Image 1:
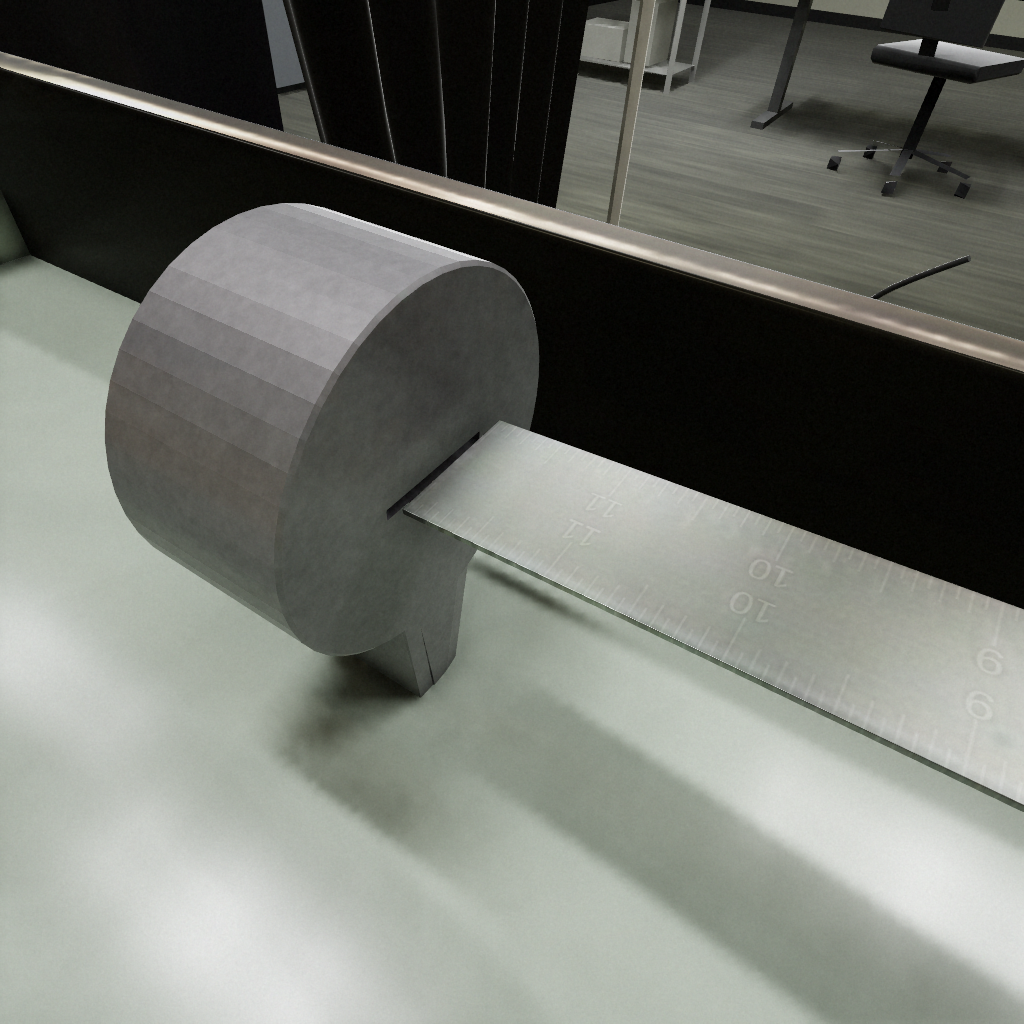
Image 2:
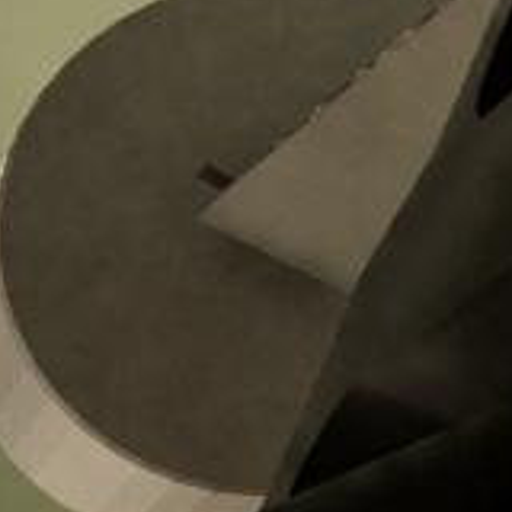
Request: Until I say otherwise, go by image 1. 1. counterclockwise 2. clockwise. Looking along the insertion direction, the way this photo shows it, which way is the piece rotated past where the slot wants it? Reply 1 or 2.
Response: 1
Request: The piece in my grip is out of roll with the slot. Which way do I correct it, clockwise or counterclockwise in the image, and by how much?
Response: Clockwise, by 6°.
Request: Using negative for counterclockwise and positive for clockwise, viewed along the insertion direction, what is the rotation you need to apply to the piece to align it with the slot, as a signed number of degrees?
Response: +6°
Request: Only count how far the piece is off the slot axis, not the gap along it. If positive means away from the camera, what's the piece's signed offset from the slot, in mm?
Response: -6.0 mm
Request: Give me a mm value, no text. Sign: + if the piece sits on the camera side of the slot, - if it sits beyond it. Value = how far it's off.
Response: 6.0
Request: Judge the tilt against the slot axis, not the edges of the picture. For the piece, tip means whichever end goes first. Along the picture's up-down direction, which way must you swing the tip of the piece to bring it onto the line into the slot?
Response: Upward
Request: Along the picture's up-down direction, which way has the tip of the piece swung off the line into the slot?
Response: Downward
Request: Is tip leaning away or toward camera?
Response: away
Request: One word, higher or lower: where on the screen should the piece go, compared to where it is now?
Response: lower
